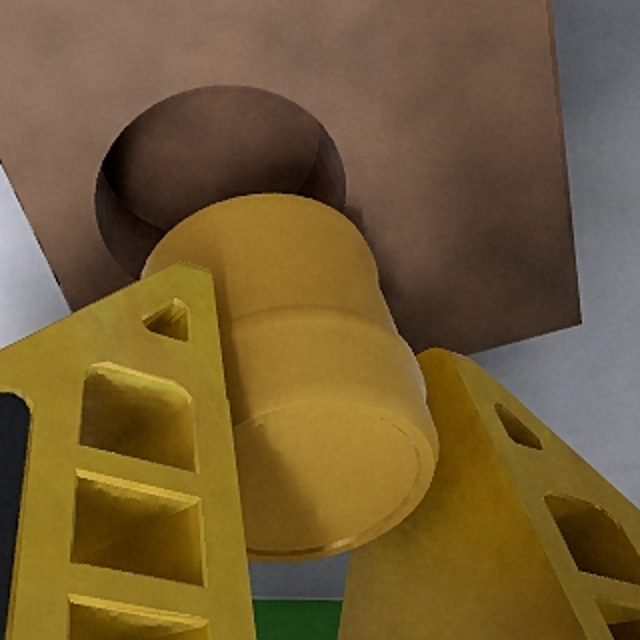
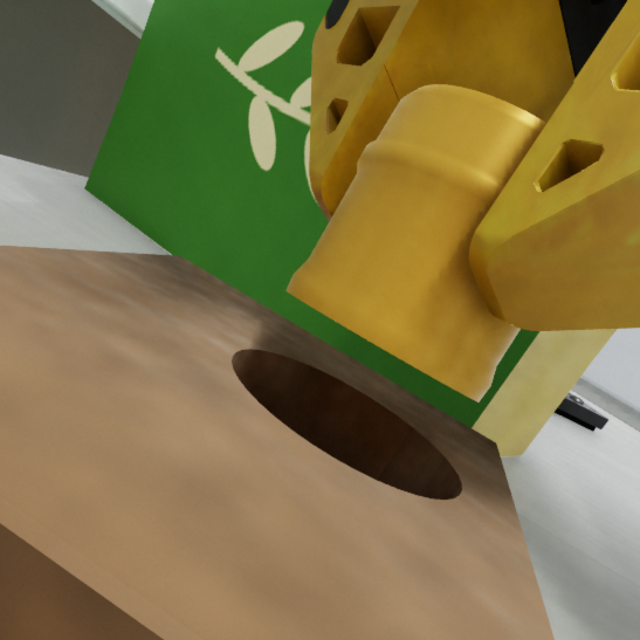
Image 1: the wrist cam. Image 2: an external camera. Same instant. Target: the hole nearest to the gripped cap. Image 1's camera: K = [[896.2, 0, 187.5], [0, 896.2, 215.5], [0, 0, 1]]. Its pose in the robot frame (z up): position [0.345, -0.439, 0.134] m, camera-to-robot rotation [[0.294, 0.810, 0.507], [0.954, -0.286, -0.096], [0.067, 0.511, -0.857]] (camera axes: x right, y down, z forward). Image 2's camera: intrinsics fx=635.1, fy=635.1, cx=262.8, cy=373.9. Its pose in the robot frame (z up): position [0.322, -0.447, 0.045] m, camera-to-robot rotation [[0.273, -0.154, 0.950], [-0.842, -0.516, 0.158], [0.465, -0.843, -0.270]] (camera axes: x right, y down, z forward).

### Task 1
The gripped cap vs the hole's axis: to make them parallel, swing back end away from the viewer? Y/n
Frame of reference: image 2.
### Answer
no
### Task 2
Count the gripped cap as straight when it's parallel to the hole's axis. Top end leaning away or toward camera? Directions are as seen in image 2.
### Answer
away
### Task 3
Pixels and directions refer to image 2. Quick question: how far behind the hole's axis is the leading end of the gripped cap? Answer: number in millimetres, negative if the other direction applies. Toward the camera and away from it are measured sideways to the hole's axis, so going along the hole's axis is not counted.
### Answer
9.4
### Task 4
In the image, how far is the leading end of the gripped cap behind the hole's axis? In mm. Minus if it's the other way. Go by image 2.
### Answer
9.4
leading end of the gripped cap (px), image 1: [256, 288]
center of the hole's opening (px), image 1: [221, 202]
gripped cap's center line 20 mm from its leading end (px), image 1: [282, 395]
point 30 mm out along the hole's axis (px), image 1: [246, 328]
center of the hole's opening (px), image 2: [346, 416]
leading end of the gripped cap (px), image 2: [380, 344]
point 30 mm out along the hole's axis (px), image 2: [461, 227]
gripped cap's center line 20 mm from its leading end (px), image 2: [450, 229]
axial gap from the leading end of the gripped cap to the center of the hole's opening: 10.0 mm
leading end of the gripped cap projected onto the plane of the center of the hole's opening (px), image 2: [347, 398]
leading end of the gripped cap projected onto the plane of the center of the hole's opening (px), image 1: [247, 250]
